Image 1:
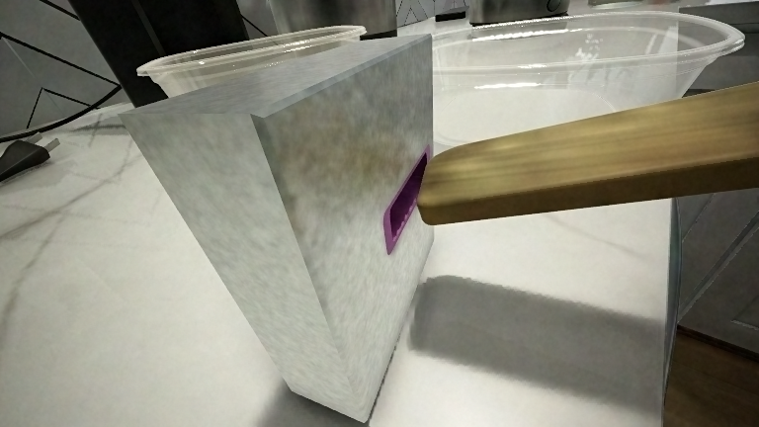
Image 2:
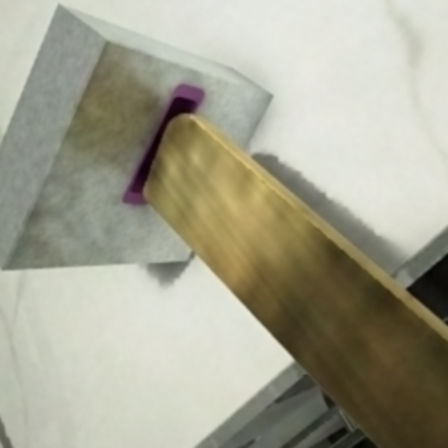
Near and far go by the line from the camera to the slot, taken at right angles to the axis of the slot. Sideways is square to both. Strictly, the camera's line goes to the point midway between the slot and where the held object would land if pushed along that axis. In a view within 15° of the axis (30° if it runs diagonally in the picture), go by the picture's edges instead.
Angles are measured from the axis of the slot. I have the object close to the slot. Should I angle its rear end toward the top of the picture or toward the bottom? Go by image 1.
Bottom
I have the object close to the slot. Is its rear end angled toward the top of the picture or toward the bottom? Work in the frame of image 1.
Top
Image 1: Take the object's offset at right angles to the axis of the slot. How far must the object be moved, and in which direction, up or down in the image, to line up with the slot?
2.4 mm down
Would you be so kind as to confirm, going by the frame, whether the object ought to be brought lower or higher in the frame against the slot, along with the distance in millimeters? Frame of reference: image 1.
Lower, 2.4 mm
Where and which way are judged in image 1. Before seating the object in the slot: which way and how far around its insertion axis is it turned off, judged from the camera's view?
counterclockwise 2°
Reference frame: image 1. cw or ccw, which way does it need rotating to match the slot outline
cw
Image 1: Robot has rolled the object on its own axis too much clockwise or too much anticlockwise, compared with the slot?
anticlockwise
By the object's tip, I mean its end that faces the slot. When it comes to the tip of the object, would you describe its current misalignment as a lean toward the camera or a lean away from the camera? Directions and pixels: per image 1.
Away
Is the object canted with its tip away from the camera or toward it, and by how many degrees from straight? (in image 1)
Tip away from the camera, 6°
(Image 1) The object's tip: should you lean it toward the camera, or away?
toward
